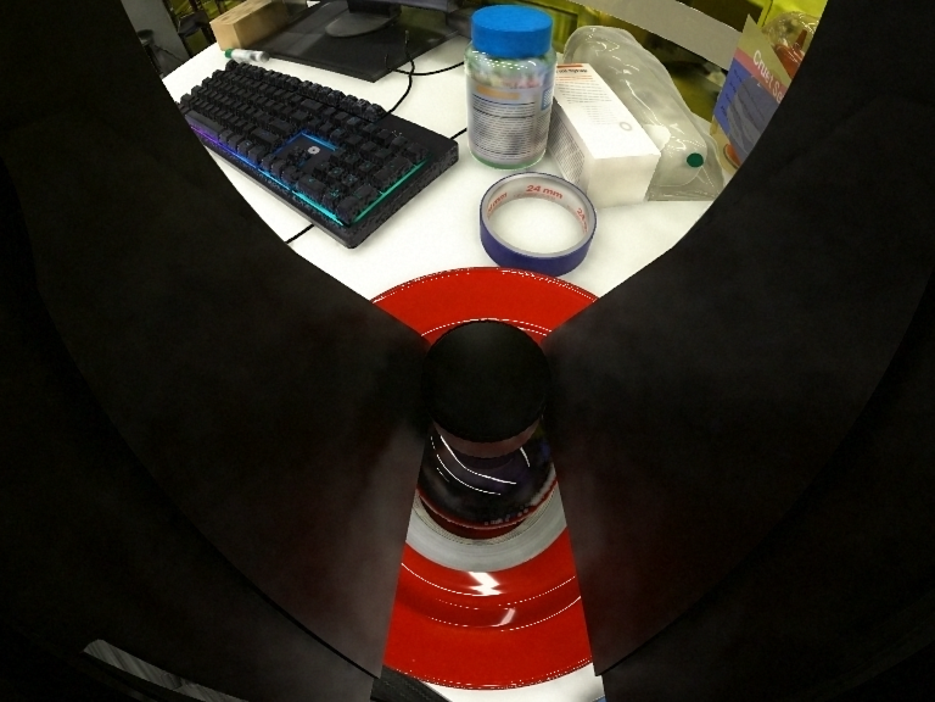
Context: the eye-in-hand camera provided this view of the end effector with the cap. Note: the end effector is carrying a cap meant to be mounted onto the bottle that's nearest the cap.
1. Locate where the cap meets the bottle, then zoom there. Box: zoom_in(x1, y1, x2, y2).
zoom_in(420, 300, 640, 520)
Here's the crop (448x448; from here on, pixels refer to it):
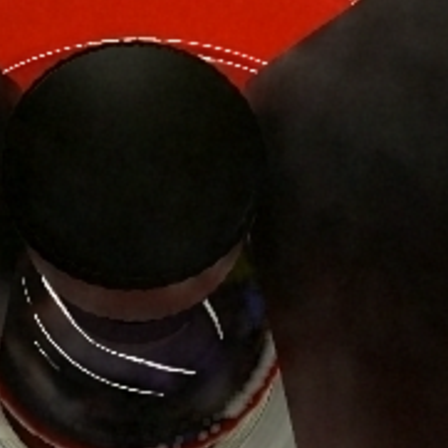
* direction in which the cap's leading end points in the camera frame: [0.04, 0.39, 0.92]
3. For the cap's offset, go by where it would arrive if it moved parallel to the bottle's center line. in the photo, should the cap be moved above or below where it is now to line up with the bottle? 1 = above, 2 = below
2
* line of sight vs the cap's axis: 15.9°
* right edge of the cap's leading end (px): x=247, y=209
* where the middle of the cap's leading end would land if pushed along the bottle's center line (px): x=132, y=247
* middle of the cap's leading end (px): x=134, y=211
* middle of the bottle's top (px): x=133, y=266
